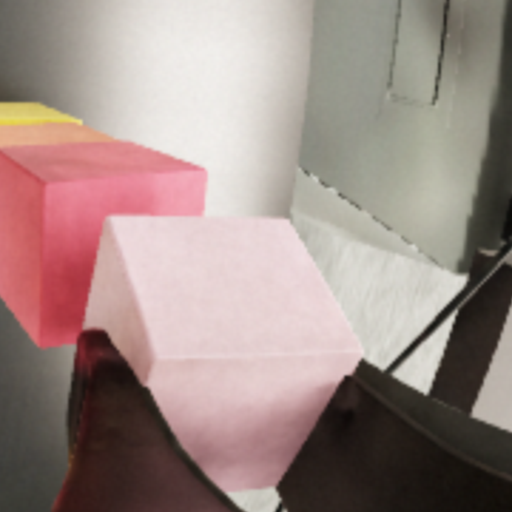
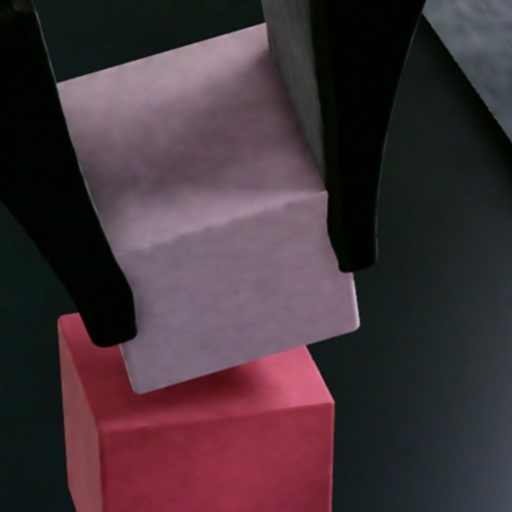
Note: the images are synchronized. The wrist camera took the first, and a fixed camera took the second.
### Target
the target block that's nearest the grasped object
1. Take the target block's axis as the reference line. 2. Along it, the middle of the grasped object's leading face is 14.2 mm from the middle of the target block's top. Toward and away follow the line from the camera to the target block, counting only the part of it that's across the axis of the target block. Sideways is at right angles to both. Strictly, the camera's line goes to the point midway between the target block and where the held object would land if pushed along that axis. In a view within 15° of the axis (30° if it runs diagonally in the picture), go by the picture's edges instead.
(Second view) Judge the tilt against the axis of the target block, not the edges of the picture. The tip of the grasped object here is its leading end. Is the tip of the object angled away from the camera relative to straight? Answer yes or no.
yes
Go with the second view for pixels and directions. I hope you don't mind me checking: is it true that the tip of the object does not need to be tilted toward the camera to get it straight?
No
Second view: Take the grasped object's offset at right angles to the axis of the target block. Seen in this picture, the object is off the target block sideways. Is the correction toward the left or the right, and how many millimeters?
Toward the left, 4.3 mm
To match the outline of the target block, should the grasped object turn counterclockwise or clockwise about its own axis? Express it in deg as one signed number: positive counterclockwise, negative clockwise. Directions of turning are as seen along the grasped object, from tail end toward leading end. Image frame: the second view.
0
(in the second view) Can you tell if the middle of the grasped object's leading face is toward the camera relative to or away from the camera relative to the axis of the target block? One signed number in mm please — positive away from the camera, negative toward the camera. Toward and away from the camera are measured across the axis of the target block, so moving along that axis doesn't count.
-0.5
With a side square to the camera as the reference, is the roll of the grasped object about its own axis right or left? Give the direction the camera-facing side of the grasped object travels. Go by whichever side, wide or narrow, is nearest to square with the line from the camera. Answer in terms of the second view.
Right
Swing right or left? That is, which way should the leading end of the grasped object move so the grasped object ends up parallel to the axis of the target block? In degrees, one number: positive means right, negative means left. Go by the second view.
-8
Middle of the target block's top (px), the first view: (126, 259)
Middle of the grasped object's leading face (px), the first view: (179, 291)
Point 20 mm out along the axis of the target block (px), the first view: (177, 298)
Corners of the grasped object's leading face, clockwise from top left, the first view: (103, 211), (288, 216), (236, 354), (74, 358)
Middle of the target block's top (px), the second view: (190, 353)
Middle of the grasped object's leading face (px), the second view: (217, 277)
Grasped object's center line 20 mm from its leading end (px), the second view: (199, 193)
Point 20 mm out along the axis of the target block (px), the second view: (189, 243)
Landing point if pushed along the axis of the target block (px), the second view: (217, 354)
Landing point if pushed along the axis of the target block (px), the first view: (143, 264)
